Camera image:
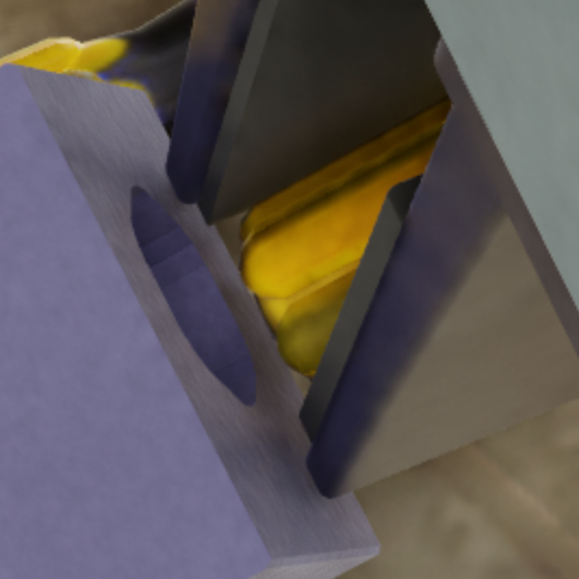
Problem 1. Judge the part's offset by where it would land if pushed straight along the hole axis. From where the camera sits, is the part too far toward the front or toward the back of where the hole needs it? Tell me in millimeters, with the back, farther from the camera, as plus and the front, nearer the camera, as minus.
+10 mm

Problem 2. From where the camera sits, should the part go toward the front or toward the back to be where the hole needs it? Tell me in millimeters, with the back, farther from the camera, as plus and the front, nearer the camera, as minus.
-10 mm

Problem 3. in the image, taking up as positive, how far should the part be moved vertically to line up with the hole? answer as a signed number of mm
+5 mm

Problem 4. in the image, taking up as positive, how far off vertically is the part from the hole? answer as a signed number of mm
-5 mm

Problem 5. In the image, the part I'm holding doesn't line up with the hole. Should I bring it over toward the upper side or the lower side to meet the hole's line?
upper
